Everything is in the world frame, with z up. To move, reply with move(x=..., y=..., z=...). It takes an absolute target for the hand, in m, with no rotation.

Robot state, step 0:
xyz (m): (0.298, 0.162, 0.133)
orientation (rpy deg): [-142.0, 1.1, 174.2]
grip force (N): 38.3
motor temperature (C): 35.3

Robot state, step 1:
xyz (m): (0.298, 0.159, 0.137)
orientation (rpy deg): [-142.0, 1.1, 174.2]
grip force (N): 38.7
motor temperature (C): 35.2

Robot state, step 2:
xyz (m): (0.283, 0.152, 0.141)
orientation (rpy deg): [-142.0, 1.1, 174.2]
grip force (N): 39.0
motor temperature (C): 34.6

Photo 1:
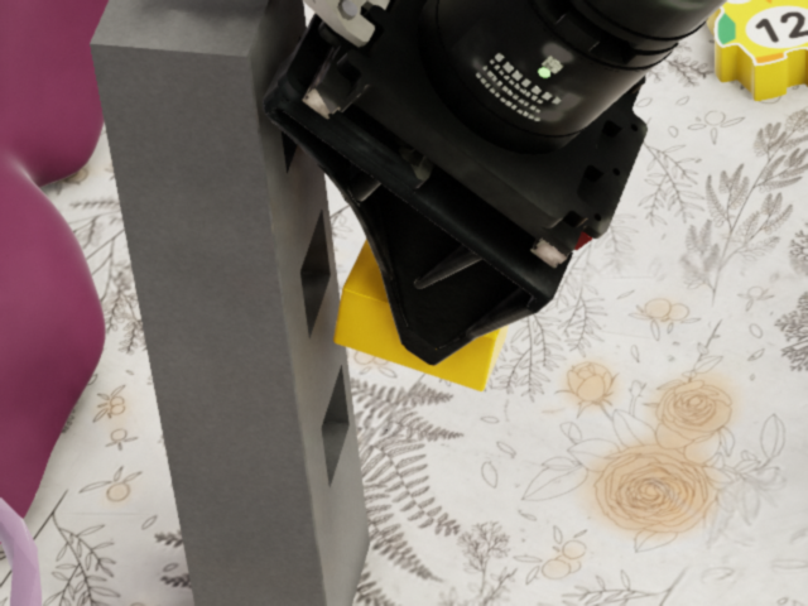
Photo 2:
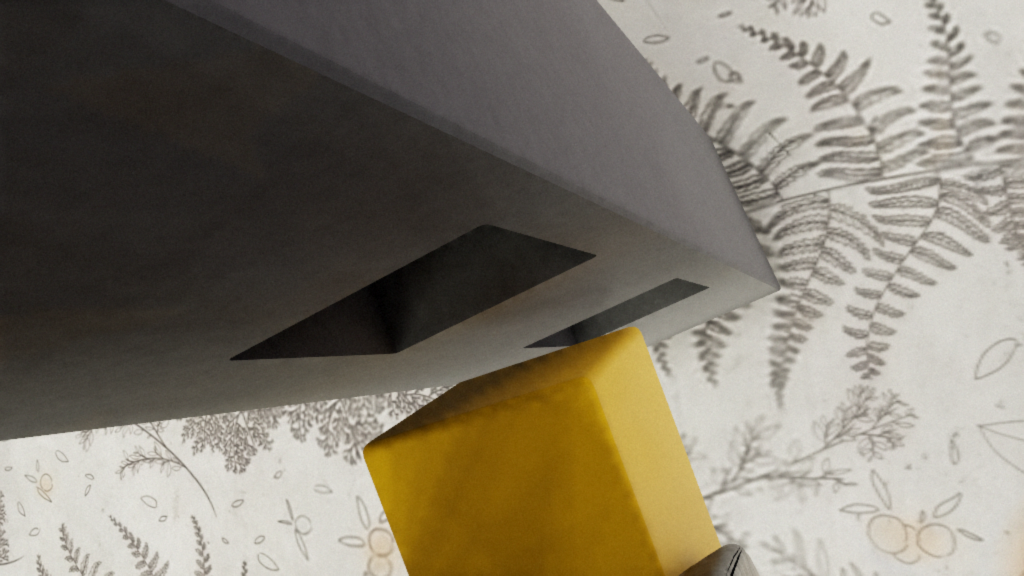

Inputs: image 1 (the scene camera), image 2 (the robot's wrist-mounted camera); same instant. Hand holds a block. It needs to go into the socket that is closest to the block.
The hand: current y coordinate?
0.152

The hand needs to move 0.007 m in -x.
move(x=0.276, y=0.152, z=0.141)

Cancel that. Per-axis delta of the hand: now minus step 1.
(-0.015, -0.007, 0.004)
